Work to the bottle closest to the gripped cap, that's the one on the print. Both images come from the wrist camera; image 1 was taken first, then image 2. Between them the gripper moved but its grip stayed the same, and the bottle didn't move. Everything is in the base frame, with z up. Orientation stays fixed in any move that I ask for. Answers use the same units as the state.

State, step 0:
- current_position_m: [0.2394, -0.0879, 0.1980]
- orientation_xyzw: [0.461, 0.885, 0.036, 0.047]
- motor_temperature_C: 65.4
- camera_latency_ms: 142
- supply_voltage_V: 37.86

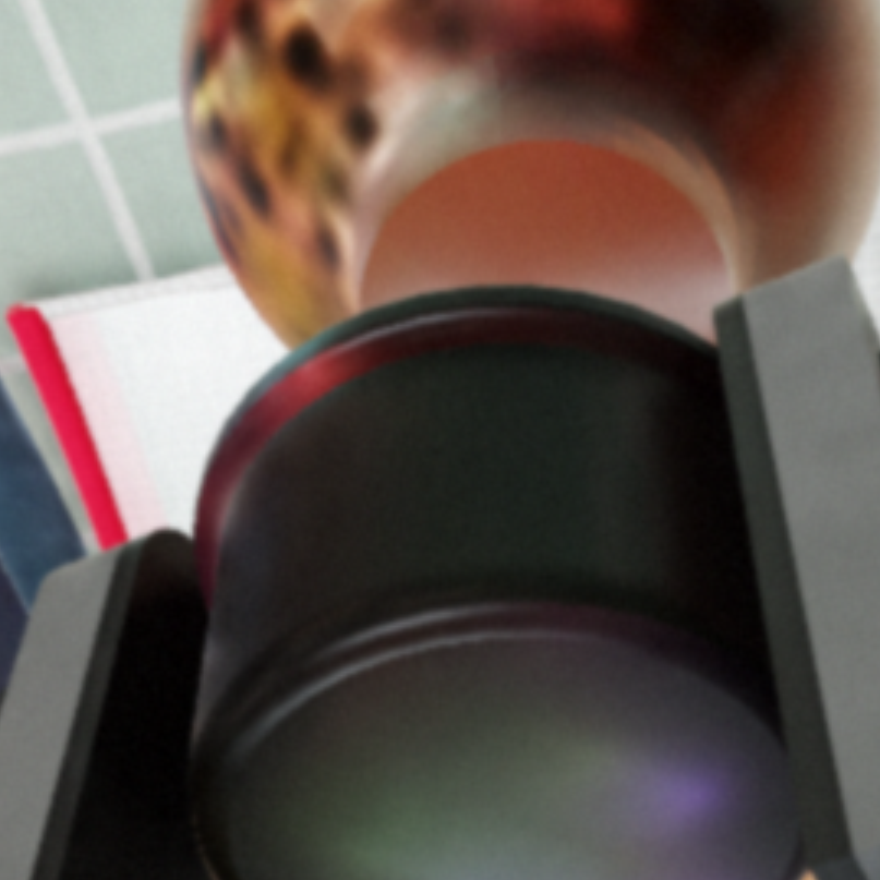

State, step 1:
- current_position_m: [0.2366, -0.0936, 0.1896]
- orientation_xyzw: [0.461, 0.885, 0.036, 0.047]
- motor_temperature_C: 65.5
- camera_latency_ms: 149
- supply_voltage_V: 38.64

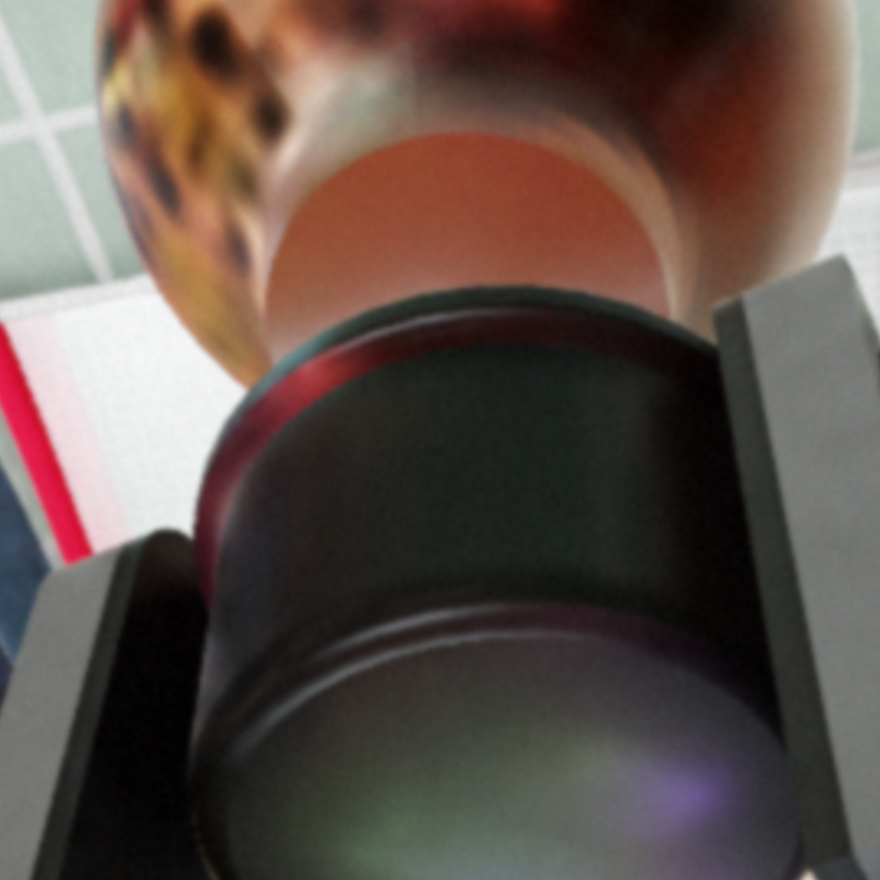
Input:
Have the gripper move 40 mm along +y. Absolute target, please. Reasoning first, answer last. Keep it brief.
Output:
Now at [0.2366, -0.0936, 0.1896]
Move by [0.0000, 0.0400, 0.0000]
x: 0.2366 + 0.0000 = 0.2366
y: -0.0936 + 0.0400 = -0.0536
z: 0.1896 + 0.0000 = 0.1896
So: [0.2366, -0.0536, 0.1896]

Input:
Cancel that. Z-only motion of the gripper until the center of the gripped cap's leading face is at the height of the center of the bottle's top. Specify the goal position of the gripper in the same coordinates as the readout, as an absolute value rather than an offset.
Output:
[0.2366, -0.0936, 0.1676]
